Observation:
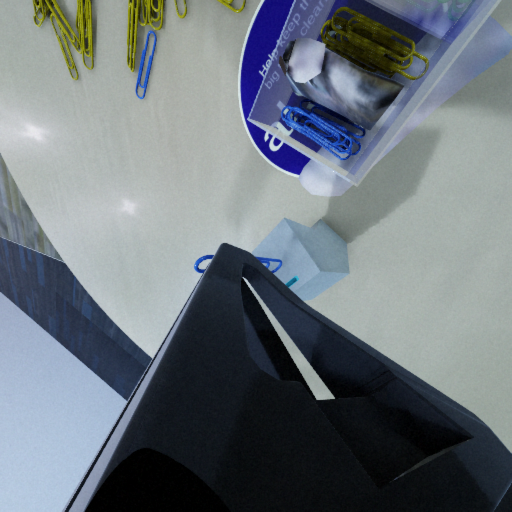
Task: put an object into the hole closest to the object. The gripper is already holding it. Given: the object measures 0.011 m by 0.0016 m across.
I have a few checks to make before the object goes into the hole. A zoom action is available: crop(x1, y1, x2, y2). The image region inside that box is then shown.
crop(250, 230, 350, 330)
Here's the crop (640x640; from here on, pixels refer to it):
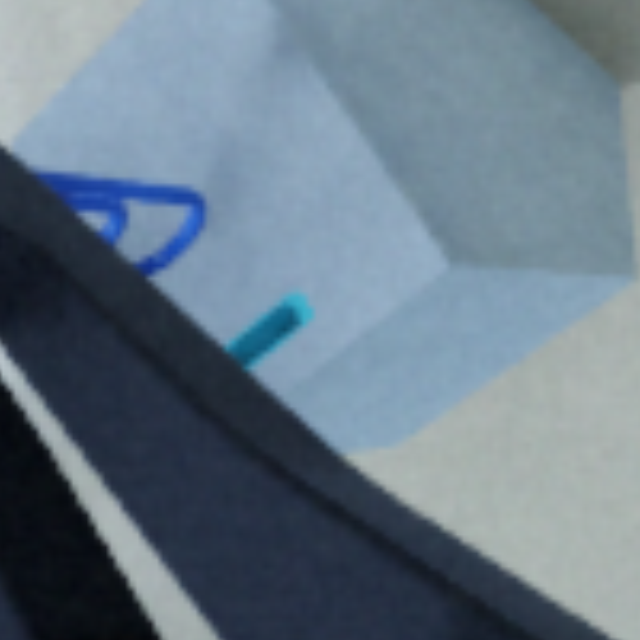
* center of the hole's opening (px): [247, 349]
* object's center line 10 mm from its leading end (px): [113, 234]
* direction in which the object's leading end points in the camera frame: [0.68, 0.08, 0.73]
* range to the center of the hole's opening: 11.0 cm
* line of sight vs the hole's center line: 34°
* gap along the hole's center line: 2.6 mm
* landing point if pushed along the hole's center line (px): [207, 240]

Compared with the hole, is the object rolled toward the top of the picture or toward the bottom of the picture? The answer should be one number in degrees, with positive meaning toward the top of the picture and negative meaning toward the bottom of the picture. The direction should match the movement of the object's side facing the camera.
+7

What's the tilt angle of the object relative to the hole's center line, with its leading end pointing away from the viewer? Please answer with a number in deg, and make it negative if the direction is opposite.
0

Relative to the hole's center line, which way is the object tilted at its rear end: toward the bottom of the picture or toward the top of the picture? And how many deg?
1° down

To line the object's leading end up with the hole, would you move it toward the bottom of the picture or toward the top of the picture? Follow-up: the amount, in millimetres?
9.1 mm down

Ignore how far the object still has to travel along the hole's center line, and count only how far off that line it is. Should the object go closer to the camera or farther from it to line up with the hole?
Closer

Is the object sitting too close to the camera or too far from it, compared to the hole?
Too far
